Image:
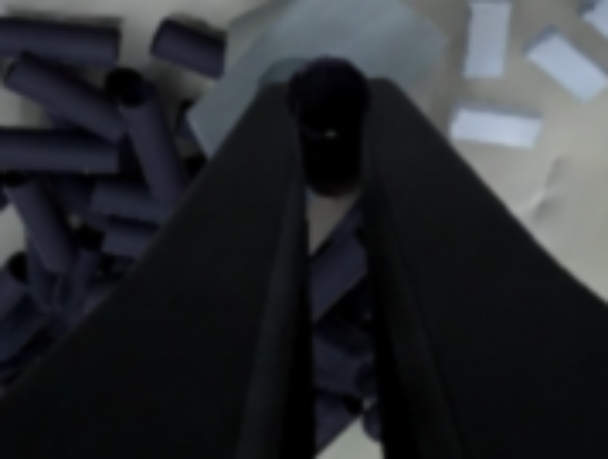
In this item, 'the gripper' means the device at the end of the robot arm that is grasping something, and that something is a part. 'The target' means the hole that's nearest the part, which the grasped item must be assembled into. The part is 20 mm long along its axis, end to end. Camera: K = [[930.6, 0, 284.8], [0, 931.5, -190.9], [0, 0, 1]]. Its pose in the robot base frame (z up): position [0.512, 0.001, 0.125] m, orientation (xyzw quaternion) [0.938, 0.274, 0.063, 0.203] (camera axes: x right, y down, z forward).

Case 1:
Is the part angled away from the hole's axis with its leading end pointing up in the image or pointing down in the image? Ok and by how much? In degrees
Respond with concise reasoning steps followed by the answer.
Leading end at [332, 162]
20 mm back along its center line: [328, 98]
If it were straight, that would be at [332, 104]
The difference has a component of 5.5 px up in the image
At about 13.69 px/mm, that's 5.5 / 13.69 = 0.4 mm
Its rear end leans asin(0.4 / 20) = 1° that way, so its leading end points down in the image
Answer: down, 1°
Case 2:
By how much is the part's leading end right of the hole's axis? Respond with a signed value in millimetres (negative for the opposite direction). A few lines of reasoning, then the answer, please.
Leading end at [332, 162], hole at [296, 97]
Gap along the axis ≈ 8.4 mm
Pushed straight in, it lands at [332, 180]
Its miss has a component of 35.2 px right
Scale that way ≈ 9.78 px/mm
Offset = 35.2 / 9.78 = 3.6 mm
Answer: 3.6
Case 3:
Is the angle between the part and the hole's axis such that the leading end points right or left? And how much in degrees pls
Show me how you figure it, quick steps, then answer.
Leading end at [332, 162]
20 mm back along its center line: [328, 98]
If it were straight, that would be at [332, 104]
The difference has a component of 4.1 px left
At about 13.51 px/mm, that's 4.1 / 13.51 = 0.3 mm
Its rear end leans asin(0.3 / 20) = 1° that way, so its leading end points right
Answer: right, 1°
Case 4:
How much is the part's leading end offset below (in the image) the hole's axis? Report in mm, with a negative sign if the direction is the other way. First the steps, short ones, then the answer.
Leading end at [332, 162], hole at [296, 97]
Gap along the axis ≈ 8.4 mm
Pushed straight in, it lands at [332, 180]
Its miss has a component of 83.3 px down in the image
Scale that way ≈ 10.12 px/mm
Offset = 83.3 / 10.12 = 8.2 mm
Answer: 8.2
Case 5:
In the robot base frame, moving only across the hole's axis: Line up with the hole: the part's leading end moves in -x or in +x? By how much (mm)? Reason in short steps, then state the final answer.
Move right ≈ -3.6 mm, along [0.82, 0.57, 0.03]
Move down in the image ≈ -8.2 mm, along [0.29, -0.46, 0.84]
x: -3.6 × 0.82 + -8.2 × 0.29 = -5.3 mm
Answer: -x, 5.3 mm
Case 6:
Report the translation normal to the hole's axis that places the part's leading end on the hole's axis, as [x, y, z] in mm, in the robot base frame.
[-5.3, 1.8, -7.0]
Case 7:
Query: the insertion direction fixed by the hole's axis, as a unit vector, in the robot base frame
[0.49, -0.68, -0.55]
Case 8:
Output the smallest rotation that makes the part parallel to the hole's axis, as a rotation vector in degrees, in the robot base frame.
[1, 1, -1]
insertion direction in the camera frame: [0.04, 0.53, 0.84]
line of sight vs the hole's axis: 15°
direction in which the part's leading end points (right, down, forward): [0.06, 0.55, 0.83]
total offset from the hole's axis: 9.0 mm
